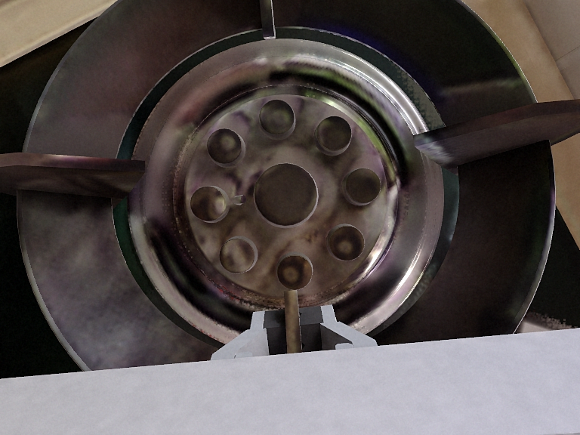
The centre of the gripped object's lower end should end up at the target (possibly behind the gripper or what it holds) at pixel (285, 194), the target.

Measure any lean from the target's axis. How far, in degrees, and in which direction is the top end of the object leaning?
2° to the left
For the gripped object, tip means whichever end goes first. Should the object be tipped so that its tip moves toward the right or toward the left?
Its tip should move toward the left.
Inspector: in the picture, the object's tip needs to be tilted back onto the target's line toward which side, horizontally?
Left
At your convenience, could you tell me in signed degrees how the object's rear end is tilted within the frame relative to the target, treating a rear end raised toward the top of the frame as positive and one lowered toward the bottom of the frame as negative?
+12°
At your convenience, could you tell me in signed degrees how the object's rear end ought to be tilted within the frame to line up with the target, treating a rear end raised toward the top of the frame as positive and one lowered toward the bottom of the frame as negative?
-12°
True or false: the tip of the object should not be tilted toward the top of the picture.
False
